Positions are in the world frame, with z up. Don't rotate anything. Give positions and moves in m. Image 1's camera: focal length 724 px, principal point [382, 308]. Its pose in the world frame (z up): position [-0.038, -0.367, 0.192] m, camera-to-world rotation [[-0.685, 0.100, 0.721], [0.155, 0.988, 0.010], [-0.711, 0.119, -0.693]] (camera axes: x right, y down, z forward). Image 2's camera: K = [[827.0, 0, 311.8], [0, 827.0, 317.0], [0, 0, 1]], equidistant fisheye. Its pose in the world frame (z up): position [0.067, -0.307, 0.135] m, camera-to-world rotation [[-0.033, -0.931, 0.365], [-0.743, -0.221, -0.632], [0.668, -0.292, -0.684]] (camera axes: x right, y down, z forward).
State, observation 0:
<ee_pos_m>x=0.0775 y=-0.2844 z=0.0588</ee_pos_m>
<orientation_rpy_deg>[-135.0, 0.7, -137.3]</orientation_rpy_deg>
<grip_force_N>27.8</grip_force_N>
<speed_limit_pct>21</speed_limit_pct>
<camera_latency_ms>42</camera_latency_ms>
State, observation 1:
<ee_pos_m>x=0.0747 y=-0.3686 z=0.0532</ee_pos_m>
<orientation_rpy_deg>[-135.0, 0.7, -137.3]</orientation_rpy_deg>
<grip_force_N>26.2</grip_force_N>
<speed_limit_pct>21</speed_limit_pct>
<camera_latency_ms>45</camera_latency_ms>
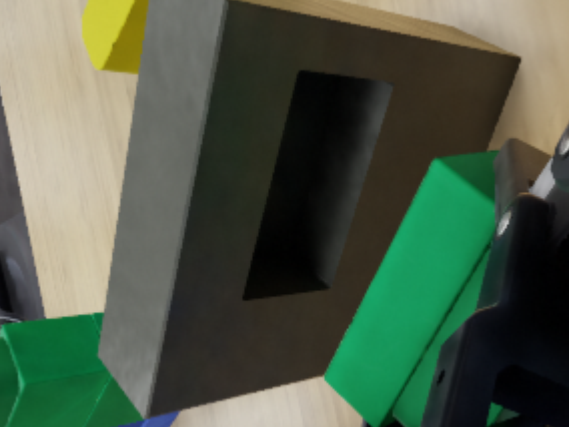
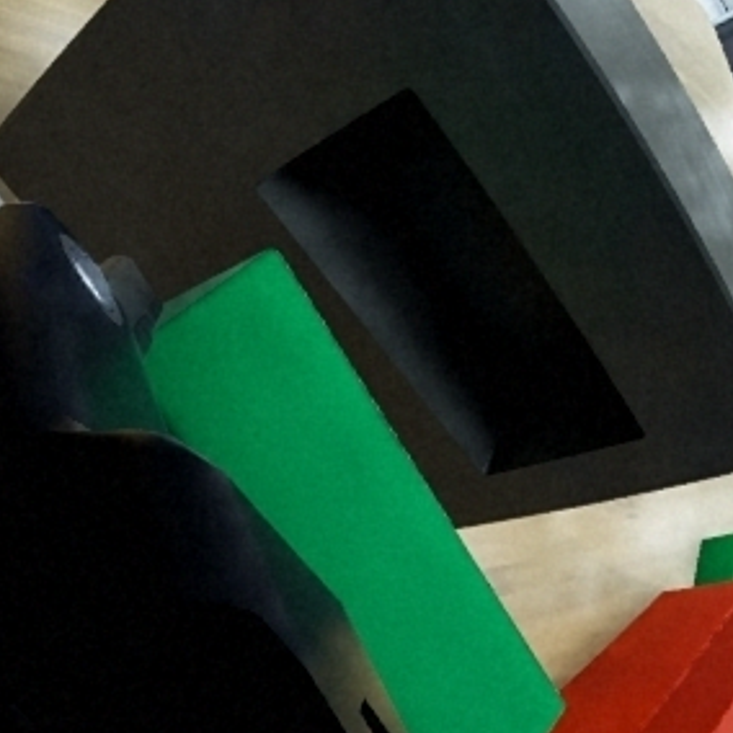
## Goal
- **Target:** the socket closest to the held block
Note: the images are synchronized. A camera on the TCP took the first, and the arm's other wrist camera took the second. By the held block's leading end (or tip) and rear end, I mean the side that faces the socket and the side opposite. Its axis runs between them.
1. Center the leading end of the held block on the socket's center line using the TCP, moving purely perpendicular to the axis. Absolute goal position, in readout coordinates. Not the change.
x=0.0747 y=-0.3686 z=0.0525
